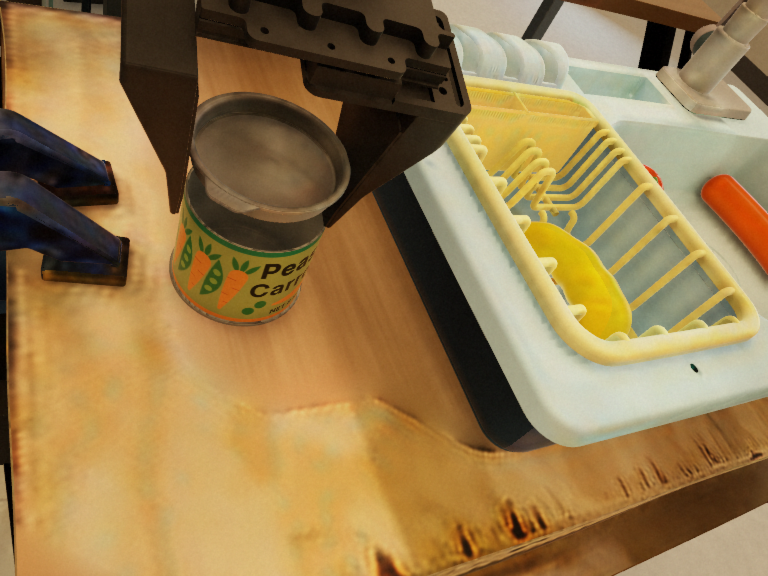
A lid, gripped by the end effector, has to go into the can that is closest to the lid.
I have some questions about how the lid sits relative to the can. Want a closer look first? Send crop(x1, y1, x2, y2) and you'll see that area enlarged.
crop(110, 80, 390, 360)
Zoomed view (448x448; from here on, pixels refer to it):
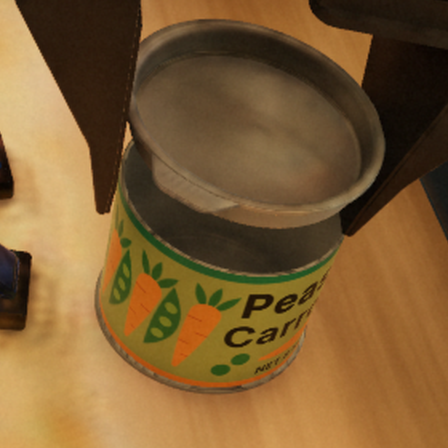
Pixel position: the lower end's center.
(250, 137)
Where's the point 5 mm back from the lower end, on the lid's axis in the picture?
(255, 123)
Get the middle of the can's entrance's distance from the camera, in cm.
27.0 cm
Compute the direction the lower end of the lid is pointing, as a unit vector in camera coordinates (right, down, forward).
[-0.39, 0.56, 0.74]
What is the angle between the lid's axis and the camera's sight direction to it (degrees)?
48°
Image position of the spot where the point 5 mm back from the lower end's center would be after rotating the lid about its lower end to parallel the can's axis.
(255, 122)
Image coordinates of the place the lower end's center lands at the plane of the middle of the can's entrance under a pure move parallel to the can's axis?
(230, 206)
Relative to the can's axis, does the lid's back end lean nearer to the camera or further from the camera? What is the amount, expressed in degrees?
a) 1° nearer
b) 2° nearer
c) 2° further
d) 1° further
b
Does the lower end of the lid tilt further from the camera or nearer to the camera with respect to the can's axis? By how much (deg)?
further, 2°
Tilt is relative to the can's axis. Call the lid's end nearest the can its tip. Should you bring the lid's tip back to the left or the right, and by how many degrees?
The right, 2°
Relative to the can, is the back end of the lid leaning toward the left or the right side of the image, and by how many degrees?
Toward the right side, 2 degrees
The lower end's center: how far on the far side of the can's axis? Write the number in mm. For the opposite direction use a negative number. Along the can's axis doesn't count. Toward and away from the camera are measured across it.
-7.9
